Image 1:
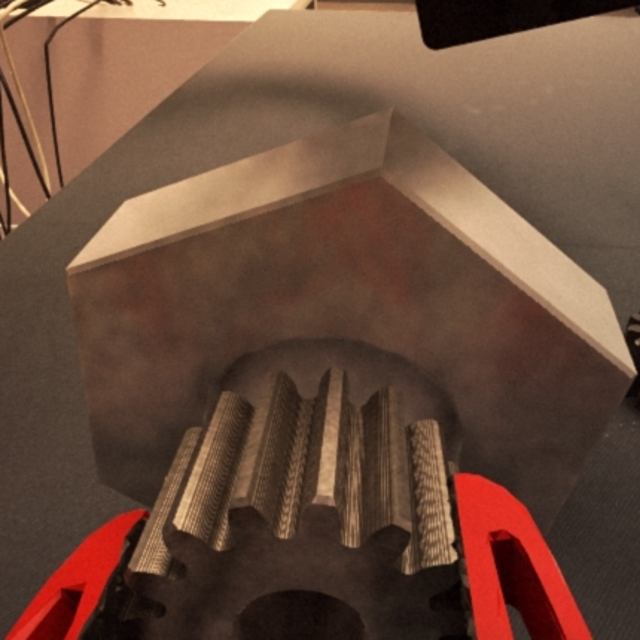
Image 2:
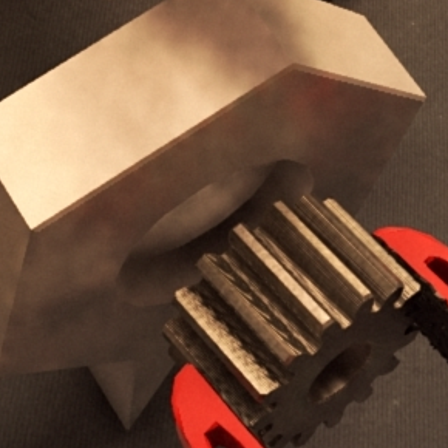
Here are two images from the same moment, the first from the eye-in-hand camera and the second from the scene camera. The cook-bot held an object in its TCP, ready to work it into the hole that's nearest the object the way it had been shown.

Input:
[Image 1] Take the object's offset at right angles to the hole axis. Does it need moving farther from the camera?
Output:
Yes.

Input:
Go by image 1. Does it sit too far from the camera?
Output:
No.

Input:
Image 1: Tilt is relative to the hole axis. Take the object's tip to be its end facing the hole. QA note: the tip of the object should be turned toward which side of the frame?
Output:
Right

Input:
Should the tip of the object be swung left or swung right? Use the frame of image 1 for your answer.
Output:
It should be swung right.

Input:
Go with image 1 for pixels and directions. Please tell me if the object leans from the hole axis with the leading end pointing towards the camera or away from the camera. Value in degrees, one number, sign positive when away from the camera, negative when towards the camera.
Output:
+10.2
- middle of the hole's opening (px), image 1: x=332, y=437
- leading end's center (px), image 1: x=318, y=483
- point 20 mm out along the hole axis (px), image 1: x=313, y=540
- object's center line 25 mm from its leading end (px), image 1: x=301, y=633
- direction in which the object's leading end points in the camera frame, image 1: [0.02, -0.46, 0.89]
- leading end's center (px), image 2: x=254, y=279
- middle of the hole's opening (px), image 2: x=217, y=235
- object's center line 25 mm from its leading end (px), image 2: x=339, y=370
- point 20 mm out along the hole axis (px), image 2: x=272, y=317
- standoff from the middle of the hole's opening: 0.013 m
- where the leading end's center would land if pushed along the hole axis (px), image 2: x=218, y=226
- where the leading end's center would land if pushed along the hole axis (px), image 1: x=329, y=422
